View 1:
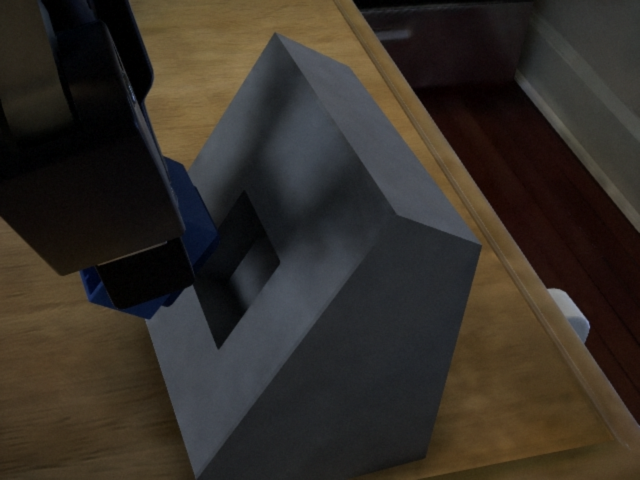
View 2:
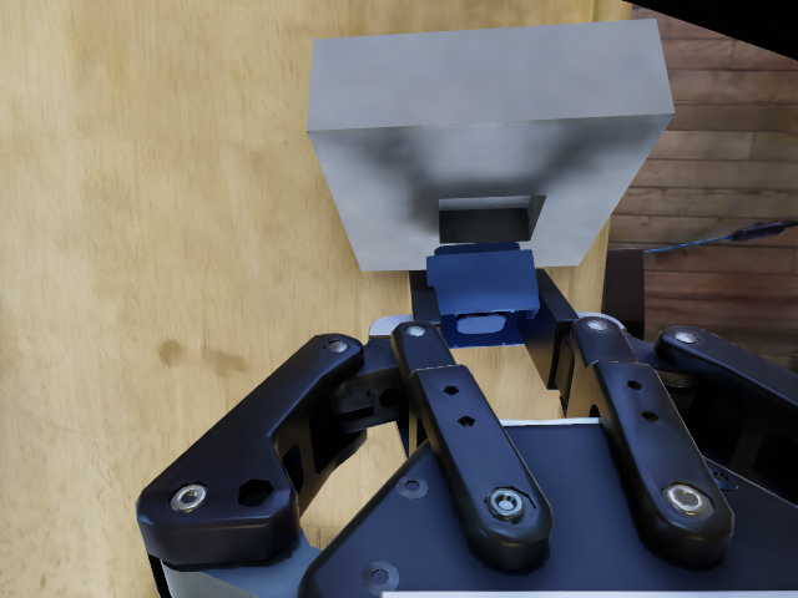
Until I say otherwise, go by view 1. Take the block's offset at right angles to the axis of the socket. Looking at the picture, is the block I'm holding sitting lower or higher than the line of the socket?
higher
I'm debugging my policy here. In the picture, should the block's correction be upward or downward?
Downward
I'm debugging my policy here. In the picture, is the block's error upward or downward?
Upward
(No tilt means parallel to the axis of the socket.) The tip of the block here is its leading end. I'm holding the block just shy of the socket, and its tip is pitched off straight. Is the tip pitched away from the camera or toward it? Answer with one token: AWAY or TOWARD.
AWAY
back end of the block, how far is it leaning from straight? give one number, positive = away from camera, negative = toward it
-5°
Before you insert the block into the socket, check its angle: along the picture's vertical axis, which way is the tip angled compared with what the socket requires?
Down
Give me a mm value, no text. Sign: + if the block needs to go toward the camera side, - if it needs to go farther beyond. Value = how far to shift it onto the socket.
4
